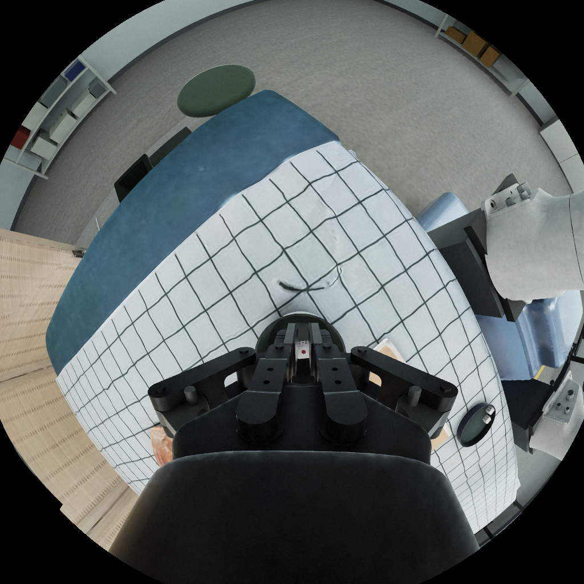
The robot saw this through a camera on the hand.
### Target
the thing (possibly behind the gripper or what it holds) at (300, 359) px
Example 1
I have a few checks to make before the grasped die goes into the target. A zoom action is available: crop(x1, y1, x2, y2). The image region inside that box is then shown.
crop(240, 250, 420, 430)
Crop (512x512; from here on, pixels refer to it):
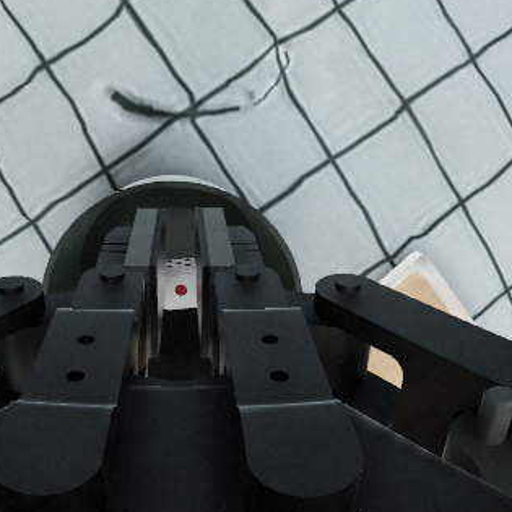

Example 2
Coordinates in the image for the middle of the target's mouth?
(171, 311)

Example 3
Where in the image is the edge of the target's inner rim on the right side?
(297, 306)

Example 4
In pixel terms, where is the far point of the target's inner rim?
(173, 422)

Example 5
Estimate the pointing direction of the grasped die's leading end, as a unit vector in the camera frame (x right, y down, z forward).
[0.06, -0.05, 1.00]

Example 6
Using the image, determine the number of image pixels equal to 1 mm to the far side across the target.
3.3

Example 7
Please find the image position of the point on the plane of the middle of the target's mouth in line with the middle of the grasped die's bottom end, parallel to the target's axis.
(181, 271)

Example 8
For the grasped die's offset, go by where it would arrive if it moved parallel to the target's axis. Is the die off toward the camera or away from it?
toward

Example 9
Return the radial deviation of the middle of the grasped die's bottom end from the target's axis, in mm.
12.3 mm
